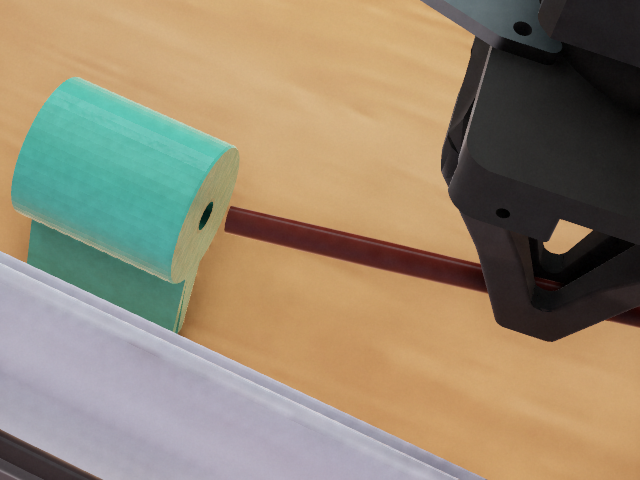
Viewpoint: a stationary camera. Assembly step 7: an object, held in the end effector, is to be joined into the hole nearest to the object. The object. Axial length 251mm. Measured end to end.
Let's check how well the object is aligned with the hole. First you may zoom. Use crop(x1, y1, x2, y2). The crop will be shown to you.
crop(140, 130, 340, 330)
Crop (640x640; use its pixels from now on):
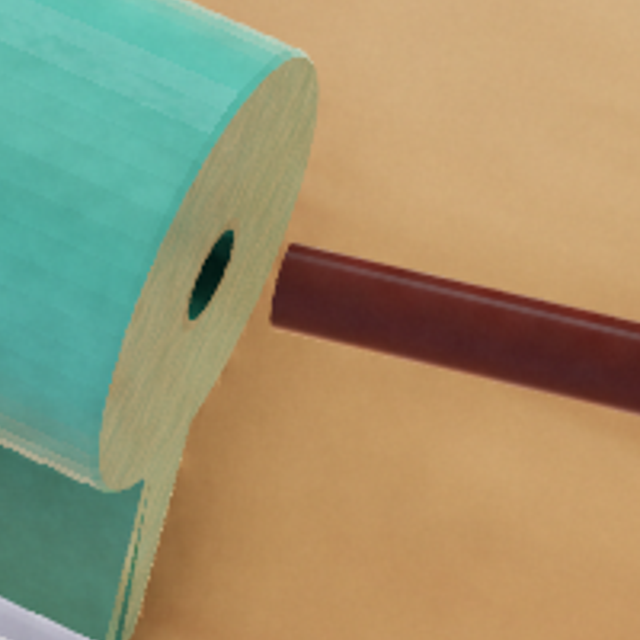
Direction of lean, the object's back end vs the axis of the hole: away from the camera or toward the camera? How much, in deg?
2° away
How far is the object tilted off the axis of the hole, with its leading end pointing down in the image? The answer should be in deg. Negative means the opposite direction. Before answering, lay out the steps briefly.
Leading end at [282, 285]
20 mm back along its center line: [548, 347]
If it were straight, that would be at [530, 397]
The difference has a component of 53.0 px up in the image
At about 13.9 px/mm, that's 53.0 / 13.9 = 3.8 mm
Its back end leans asin(3.8 / 20) = 11° that way, so its leading end points down in the image
=> 11
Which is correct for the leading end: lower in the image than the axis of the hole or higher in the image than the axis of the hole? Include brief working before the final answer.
Leading end at [282, 285], hole at [211, 274]
Gap along the axis ≈ 6.0 mm
Pushed straight in, it lands at [209, 253]
Its miss has a component of 19.0 px up in the image
Scale that way ≈ 13.7 px/mm
Offset = 19.0 / 13.7 = 1.4 mm
=> Higher
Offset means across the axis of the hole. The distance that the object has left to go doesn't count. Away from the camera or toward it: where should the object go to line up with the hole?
Away from it
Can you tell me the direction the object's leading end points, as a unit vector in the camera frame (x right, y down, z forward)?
[-0.97, -0.22, 0.12]
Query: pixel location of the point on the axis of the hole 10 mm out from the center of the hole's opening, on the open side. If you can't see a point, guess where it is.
[332, 329]
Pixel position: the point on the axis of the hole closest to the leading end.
[283, 307]
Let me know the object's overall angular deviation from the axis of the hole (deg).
11
